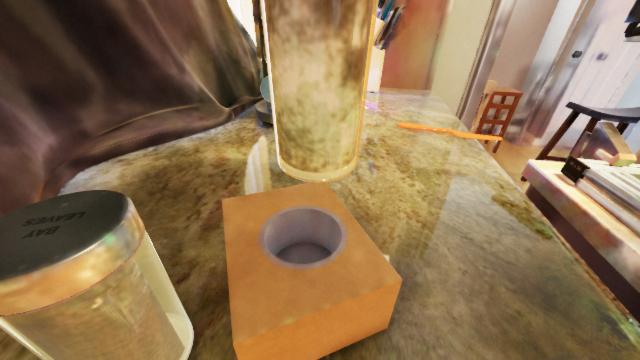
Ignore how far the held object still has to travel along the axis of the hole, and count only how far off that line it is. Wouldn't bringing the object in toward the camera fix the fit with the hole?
Yes
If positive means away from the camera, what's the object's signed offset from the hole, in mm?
+12.2 mm
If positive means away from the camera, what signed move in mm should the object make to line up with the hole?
-12.2 mm
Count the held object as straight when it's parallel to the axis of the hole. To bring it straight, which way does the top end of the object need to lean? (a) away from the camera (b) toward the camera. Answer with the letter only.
a
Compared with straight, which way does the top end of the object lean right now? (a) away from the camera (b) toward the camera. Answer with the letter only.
b
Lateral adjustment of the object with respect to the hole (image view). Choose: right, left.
Left
